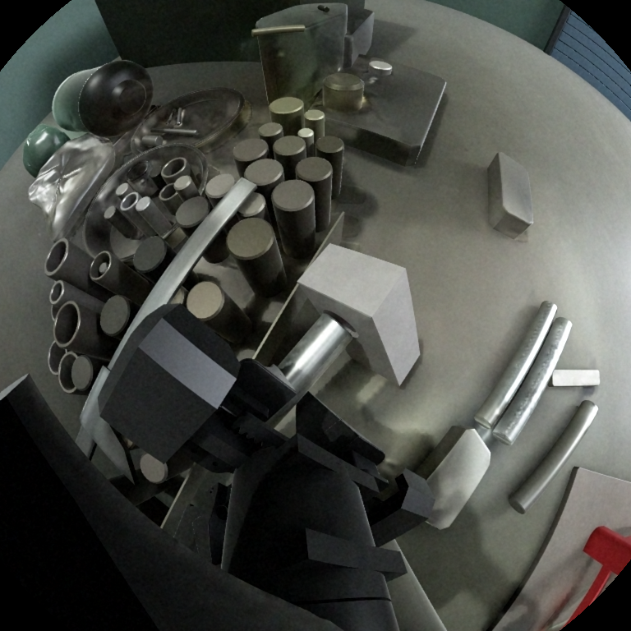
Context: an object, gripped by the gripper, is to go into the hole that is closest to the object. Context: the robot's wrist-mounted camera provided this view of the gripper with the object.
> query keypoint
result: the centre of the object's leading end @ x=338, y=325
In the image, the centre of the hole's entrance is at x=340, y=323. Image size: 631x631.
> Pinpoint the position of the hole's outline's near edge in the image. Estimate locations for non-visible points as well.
x=344, y=319
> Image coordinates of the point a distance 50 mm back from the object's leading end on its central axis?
x=293, y=377
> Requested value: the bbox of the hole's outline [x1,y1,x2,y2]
[323, 309, 358, 337]
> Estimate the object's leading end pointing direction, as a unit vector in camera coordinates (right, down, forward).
[0.65, -0.76, 0.08]
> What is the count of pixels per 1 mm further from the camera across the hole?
0.3
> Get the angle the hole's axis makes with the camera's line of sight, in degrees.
76°
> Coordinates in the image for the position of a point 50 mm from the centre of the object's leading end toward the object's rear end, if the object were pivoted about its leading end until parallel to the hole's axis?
x=296, y=380
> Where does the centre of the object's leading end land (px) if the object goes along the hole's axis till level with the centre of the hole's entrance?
x=340, y=322
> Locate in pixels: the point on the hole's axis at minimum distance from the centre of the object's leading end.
x=338, y=326
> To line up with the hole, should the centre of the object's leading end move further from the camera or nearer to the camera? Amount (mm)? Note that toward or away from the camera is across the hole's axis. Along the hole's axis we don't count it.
Hard to tell from this view: probably between 2.0 mm nearer and 11.0 mm further. A closer look or another angle would help.
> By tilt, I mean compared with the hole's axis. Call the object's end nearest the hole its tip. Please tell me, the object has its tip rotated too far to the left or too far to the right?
Too far to the right.
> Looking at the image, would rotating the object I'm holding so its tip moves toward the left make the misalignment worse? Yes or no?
No
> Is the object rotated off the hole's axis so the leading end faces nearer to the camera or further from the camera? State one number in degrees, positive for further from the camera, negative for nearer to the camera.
-8
